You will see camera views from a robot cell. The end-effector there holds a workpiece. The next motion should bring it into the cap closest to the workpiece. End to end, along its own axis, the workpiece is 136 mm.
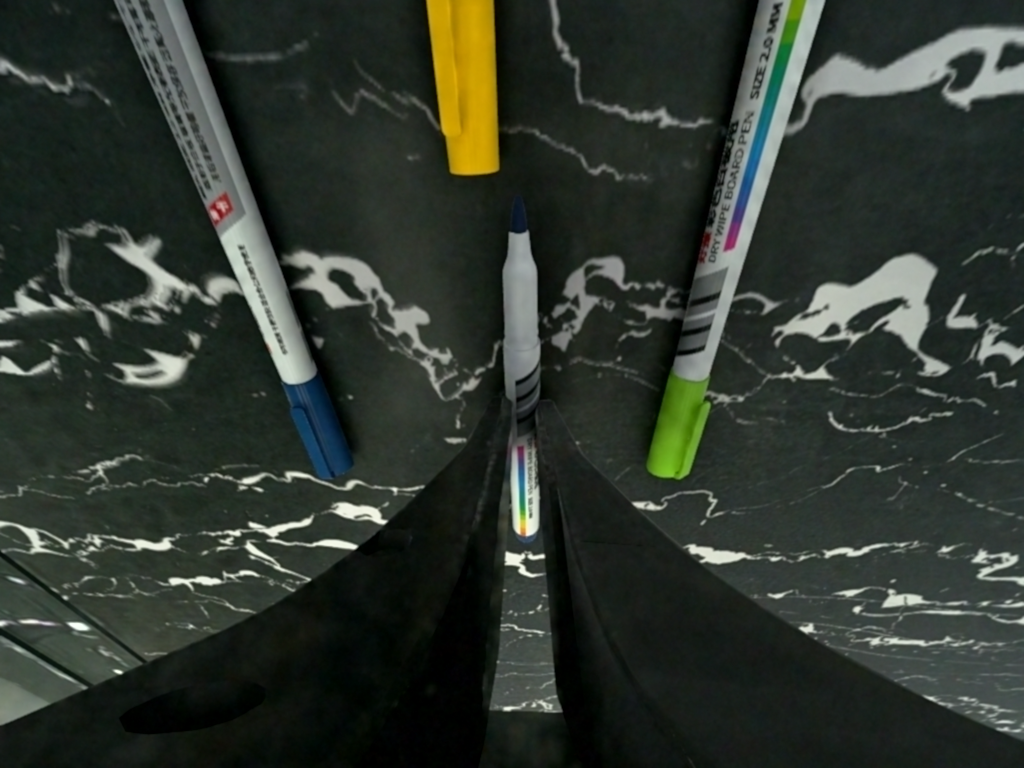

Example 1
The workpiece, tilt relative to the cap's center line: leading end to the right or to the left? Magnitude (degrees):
0°
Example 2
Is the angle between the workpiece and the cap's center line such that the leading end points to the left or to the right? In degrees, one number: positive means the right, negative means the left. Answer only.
0
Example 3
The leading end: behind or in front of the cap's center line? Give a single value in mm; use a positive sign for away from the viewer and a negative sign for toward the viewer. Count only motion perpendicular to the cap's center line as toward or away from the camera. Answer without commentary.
-10
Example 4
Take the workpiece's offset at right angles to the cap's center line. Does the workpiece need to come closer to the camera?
No.
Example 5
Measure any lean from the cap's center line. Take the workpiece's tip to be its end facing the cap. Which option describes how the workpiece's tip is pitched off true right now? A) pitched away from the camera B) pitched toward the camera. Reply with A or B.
B
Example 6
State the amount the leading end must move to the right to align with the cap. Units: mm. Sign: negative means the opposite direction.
-9
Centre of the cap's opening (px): (474, 170)
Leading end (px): (518, 195)
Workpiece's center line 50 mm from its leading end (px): (522, 378)
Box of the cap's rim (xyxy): [453, 167, 495, 174]
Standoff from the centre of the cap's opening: 4 mm
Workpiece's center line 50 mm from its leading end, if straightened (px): (522, 387)
